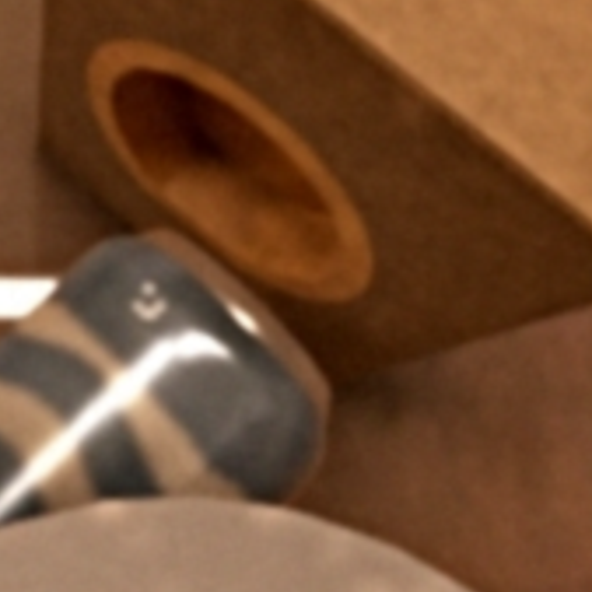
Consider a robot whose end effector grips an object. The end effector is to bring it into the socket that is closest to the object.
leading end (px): (241, 313)
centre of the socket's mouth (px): (218, 180)
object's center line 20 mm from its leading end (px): (160, 398)
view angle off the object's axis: 81 degrees
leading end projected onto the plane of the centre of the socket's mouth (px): (294, 245)
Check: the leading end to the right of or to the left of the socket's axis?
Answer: right
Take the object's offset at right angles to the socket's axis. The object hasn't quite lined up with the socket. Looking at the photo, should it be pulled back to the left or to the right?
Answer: It should be pulled back to the left.
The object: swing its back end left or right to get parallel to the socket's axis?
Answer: right
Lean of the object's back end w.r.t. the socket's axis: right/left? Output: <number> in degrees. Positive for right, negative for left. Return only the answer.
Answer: -4
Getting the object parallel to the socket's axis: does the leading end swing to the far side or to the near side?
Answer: far side
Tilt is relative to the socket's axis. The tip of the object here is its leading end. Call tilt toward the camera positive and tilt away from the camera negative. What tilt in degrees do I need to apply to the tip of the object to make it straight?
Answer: -9°
